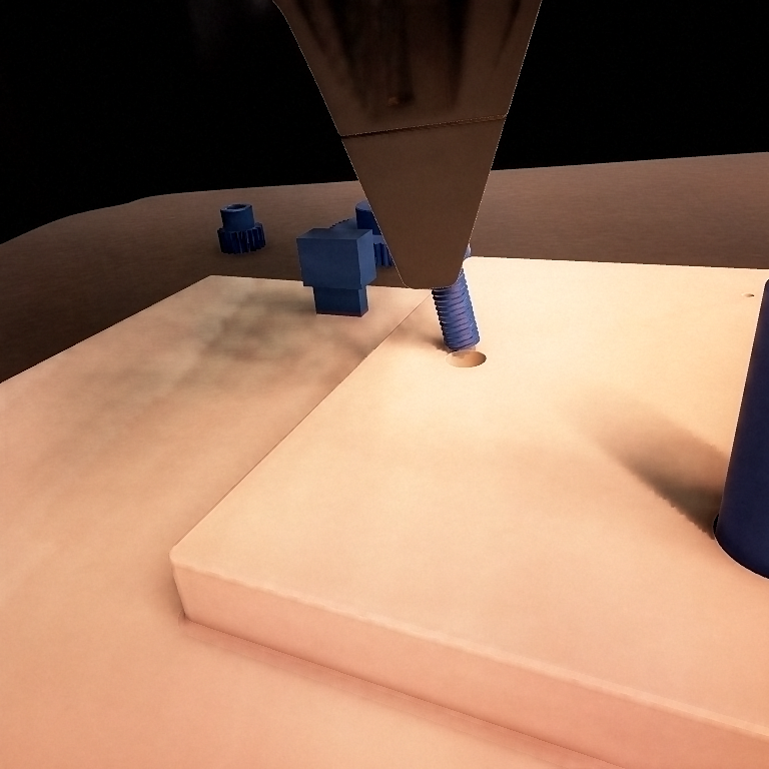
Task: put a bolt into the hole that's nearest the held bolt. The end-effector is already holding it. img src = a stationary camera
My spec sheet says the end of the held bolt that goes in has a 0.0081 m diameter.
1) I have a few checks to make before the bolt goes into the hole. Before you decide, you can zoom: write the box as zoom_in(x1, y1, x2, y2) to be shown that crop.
zoom_in(430, 260, 550, 380)
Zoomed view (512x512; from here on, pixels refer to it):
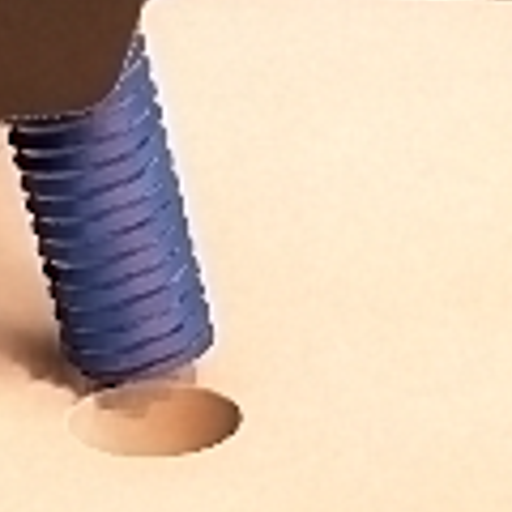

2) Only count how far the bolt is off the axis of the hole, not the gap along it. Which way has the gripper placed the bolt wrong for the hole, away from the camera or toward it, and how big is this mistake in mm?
Away from the camera, 5.0 mm.

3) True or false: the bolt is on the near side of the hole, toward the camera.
False

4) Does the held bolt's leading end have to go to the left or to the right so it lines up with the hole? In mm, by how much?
right, 0.6 mm

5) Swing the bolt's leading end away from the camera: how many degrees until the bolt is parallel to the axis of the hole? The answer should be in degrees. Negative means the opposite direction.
-3

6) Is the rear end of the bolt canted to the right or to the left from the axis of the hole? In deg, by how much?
left, 11°

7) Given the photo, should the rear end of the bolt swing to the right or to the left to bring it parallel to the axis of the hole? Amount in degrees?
right, 11°
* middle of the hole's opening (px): (153, 417)
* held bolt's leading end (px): (141, 348)
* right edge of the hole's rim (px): (240, 414)
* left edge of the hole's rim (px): (67, 420)
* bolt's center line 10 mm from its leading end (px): (99, 182)
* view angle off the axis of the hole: 64°
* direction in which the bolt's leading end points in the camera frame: [0.28, 0.84, 0.47]
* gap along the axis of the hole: 1.8 mm
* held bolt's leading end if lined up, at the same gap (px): (153, 386)
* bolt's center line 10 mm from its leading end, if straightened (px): (135, 173)
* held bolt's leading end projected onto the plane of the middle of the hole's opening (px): (141, 377)
